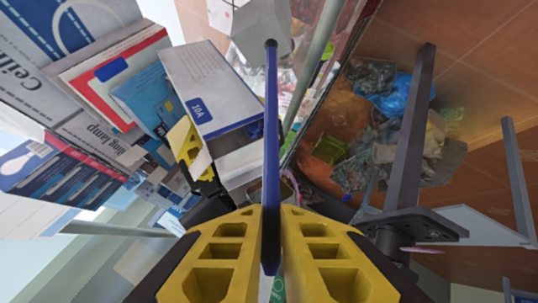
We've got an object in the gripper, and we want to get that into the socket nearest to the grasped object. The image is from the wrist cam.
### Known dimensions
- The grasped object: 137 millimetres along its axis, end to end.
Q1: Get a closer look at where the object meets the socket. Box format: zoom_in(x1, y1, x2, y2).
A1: zoom_in(210, 10, 320, 120)
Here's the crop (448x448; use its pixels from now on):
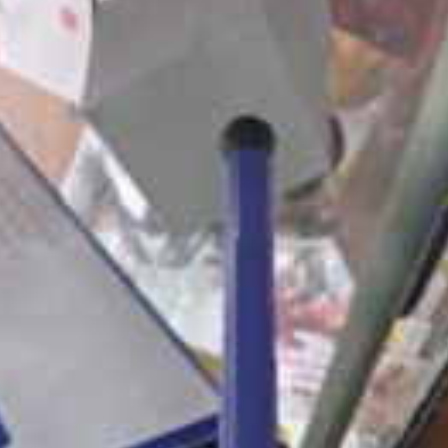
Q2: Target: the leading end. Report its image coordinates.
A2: (249, 165)
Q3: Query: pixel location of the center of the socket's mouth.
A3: (247, 144)
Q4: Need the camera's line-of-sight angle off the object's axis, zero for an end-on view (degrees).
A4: 42.6
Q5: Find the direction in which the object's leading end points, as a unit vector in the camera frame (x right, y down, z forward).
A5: [0.01, -0.95, 0.31]
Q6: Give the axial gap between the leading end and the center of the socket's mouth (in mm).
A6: 17
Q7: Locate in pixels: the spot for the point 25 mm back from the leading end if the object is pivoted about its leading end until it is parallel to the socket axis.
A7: (249, 270)
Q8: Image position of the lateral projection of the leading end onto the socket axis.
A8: (247, 203)
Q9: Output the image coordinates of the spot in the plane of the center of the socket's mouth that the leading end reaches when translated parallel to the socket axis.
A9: (250, 105)
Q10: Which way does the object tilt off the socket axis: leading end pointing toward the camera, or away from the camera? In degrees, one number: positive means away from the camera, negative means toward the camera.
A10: -6.6
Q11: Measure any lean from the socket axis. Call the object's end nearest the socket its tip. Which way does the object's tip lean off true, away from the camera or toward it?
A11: Toward
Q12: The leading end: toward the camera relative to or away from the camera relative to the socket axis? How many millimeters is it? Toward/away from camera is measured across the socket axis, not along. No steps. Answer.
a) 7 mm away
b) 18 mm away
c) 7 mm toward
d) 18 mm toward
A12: c
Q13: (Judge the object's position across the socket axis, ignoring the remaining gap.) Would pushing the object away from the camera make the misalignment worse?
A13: No
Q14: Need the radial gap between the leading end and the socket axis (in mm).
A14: 7
